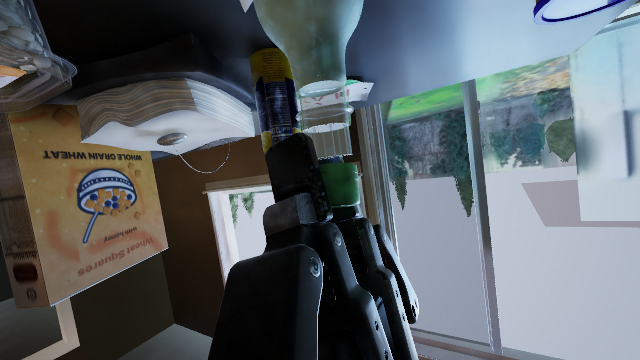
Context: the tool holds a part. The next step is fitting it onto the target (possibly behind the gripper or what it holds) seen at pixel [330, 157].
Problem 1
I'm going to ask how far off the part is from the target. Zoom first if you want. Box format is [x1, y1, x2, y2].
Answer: [270, 140, 370, 240]
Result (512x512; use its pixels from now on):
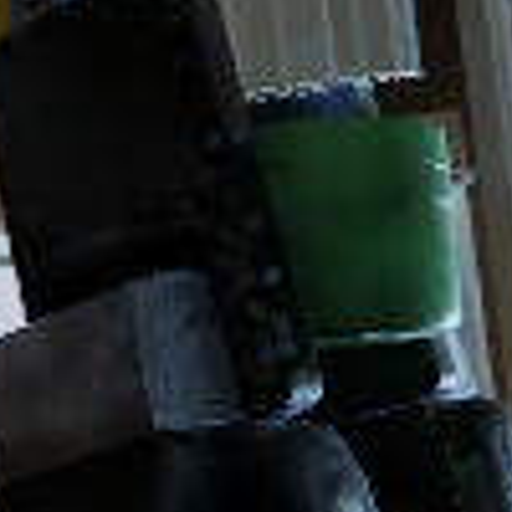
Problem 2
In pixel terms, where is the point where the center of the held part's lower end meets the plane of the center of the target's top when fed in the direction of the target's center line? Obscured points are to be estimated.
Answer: (290, 91)
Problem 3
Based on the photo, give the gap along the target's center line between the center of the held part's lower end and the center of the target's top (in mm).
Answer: 5 mm
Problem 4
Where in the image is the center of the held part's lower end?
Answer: (299, 150)
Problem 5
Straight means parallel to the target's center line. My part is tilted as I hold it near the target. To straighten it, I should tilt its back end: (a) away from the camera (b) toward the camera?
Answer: a
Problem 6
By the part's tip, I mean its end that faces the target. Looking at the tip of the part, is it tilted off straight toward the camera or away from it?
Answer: Away
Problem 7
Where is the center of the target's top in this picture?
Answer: (309, 88)
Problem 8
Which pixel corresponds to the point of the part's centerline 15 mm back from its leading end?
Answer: (315, 317)
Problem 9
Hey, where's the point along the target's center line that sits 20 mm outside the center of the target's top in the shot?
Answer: (339, 308)
